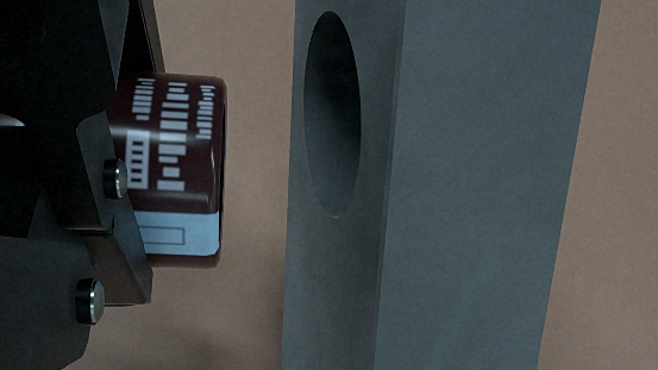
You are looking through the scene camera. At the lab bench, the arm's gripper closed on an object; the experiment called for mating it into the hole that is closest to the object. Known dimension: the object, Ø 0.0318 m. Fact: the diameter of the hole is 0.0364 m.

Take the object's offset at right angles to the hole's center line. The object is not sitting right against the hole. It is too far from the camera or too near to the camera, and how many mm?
Too near to the camera, by 7 mm.
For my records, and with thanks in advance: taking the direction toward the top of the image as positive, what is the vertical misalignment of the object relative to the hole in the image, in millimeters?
-9 mm
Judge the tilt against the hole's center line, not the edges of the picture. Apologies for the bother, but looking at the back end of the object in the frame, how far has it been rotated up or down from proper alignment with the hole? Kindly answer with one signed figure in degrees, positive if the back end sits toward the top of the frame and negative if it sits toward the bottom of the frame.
+5°
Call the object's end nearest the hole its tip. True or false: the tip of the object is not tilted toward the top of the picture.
True
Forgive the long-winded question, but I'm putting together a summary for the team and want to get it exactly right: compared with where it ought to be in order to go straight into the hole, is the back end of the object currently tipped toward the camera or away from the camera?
Away
